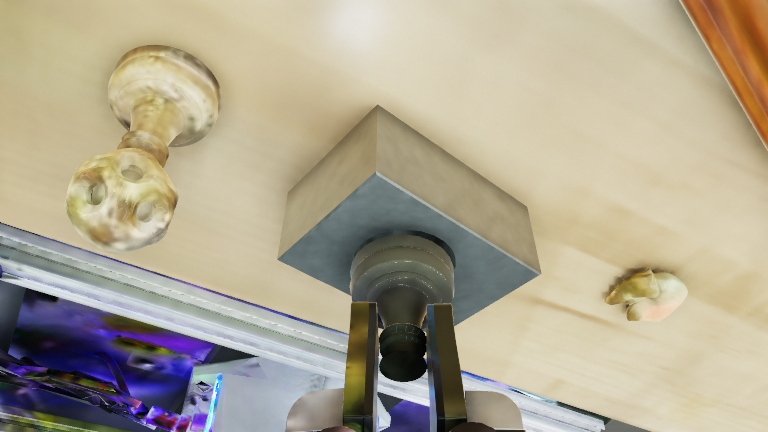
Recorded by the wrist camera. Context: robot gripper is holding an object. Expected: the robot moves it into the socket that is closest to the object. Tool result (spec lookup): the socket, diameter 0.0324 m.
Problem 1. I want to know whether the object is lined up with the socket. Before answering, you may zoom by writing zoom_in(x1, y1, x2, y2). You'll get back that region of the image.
zoom_in(270, 112, 590, 432)
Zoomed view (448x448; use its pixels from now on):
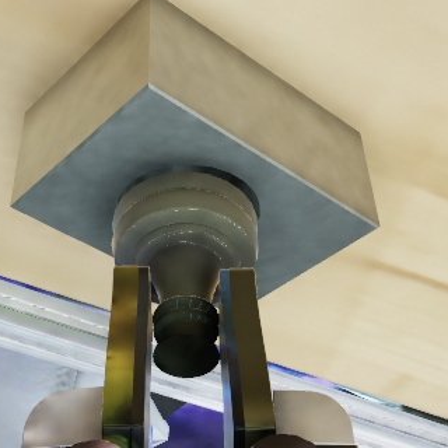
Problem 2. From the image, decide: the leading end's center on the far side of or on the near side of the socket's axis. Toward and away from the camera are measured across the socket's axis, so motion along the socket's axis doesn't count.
Near side
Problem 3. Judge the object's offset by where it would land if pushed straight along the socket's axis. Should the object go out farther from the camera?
Yes
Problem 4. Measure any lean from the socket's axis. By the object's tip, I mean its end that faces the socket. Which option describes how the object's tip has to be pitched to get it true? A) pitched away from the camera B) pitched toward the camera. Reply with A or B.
B
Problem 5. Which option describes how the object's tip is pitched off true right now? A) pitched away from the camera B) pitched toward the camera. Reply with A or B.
A
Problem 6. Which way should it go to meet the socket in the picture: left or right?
Right
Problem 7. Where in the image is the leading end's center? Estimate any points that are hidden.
[184, 227]
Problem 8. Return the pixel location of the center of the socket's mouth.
[187, 213]
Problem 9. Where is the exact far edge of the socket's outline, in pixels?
[188, 257]
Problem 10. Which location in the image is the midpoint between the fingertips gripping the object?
[184, 302]
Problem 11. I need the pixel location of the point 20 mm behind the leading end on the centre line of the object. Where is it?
[185, 297]
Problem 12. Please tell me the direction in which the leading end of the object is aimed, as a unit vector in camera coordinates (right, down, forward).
[0.01, -0.61, 0.79]
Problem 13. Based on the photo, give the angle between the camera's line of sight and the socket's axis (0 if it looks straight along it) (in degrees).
51
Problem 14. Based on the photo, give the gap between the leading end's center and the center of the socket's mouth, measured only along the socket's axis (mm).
7.4
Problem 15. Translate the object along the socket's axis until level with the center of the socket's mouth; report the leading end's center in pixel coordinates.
[184, 200]
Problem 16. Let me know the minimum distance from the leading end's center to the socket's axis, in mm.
4.7
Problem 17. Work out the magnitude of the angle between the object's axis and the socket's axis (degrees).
9
